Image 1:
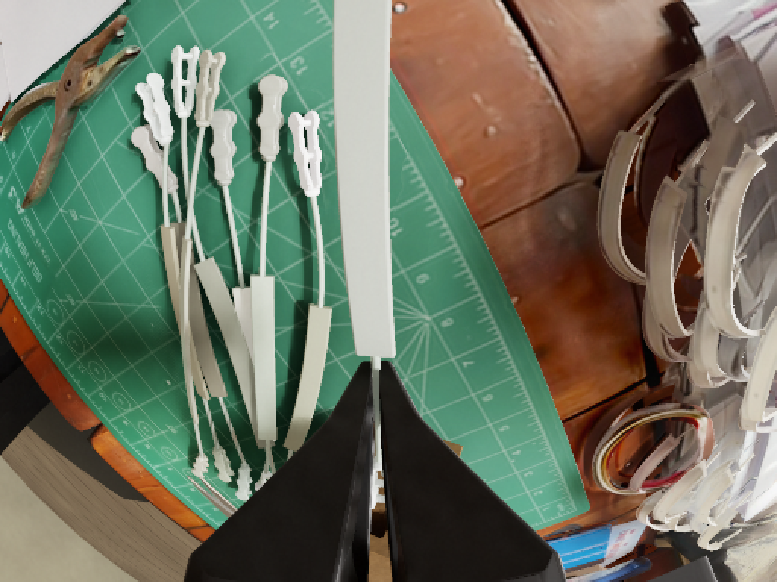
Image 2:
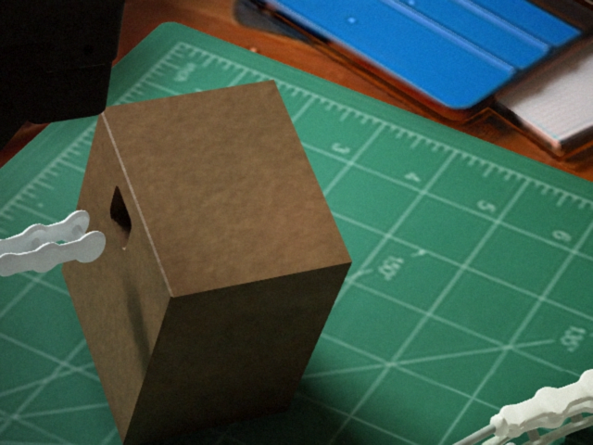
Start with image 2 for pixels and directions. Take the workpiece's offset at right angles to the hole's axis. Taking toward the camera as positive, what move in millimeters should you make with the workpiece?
5.8 mm
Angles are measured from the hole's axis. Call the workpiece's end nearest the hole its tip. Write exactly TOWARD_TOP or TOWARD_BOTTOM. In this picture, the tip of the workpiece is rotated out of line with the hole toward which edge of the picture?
TOWARD_TOP
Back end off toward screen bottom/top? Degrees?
Toward screen bottom, 2°
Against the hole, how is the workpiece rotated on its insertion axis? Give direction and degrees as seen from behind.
Anticlockwise 11°
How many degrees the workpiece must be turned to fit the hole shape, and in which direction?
11° clockwise
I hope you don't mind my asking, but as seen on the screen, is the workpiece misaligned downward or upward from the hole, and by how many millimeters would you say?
Downward, 2.7 mm
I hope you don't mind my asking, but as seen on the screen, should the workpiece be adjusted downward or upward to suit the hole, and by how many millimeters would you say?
Upward, 2.7 mm
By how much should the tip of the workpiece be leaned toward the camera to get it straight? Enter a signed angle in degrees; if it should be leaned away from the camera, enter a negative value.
14°
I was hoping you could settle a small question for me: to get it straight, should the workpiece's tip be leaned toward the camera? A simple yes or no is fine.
Yes
